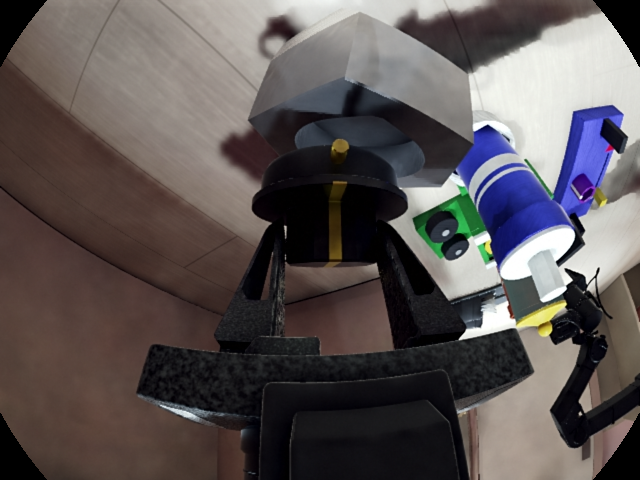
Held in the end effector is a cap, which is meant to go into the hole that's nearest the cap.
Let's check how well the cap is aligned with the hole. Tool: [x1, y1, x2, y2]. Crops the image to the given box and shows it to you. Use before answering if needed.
[160, 0, 550, 390]
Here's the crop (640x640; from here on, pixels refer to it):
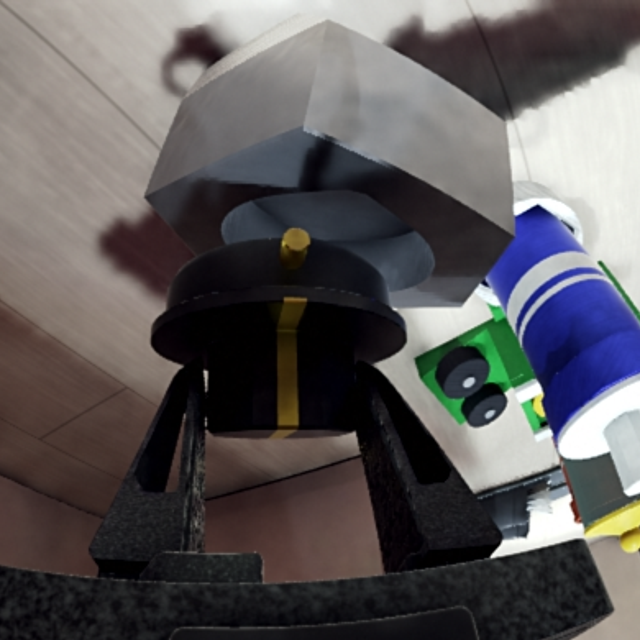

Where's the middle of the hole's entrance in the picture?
(326, 253)

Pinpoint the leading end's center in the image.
(278, 290)

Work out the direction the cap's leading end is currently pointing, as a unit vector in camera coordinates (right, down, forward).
[0.00, -0.99, 0.16]

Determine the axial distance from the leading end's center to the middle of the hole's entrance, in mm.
23.1

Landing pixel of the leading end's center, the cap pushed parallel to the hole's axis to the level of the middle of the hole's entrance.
(291, 228)

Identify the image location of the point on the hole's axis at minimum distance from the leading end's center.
(316, 311)

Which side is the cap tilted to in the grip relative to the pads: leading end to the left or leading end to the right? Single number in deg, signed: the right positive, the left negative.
1

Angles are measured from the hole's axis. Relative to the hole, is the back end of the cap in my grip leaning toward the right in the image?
Yes

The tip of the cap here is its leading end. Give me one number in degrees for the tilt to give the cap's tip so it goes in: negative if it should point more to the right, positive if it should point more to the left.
-12°

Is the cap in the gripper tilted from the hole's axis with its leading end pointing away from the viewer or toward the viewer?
Away

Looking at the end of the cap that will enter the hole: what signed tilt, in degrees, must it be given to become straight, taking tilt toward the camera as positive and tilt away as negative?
5°

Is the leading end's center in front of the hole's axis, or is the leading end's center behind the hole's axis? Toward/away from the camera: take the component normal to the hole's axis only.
In front

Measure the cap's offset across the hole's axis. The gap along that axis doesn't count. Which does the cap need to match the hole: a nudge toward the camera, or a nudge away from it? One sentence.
It needs a nudge away from the camera.

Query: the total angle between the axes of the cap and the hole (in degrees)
13
